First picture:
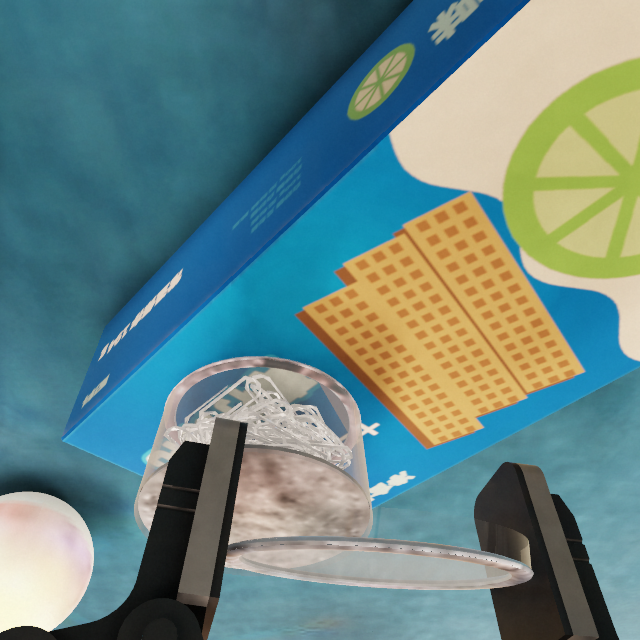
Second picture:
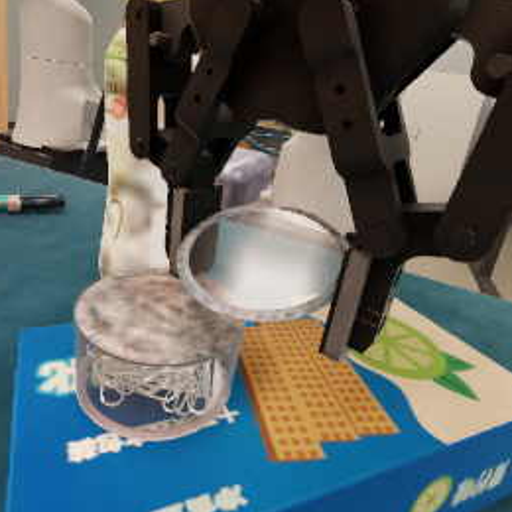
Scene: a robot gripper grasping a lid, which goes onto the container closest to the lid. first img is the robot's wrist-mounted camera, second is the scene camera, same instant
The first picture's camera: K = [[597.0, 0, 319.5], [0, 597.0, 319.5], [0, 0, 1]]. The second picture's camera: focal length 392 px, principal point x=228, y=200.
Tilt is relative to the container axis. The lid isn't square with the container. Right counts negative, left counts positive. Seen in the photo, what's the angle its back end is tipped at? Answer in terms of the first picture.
4°
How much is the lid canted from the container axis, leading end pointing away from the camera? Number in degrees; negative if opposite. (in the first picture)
-19
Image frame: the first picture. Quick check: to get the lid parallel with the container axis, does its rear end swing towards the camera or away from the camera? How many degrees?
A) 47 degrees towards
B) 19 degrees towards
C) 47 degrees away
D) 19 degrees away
B
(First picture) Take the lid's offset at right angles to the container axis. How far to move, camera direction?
21.4 mm away from the camera.
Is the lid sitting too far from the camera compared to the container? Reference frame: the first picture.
No
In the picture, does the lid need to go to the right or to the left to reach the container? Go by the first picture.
It needs to go to the left.
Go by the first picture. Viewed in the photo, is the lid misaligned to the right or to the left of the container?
Right
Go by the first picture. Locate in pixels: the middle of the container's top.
x=255, y=517
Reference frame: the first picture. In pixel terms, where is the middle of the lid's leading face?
x=373, y=538
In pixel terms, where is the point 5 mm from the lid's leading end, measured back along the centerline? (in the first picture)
x=372, y=564
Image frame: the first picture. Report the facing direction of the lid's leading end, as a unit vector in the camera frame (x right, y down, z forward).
[0.07, -0.87, 0.48]
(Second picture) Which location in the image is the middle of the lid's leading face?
x=263, y=264
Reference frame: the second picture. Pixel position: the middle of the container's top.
x=163, y=306
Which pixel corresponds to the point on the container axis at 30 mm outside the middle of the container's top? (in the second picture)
x=172, y=226
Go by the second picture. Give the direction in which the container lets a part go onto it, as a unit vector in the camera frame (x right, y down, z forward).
[-0.14, 0.95, 0.29]
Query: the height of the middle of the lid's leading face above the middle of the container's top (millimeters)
16.8
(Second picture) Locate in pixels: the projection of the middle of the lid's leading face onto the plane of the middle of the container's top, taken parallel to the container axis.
x=255, y=304
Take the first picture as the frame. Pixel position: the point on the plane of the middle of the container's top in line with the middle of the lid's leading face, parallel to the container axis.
x=367, y=468
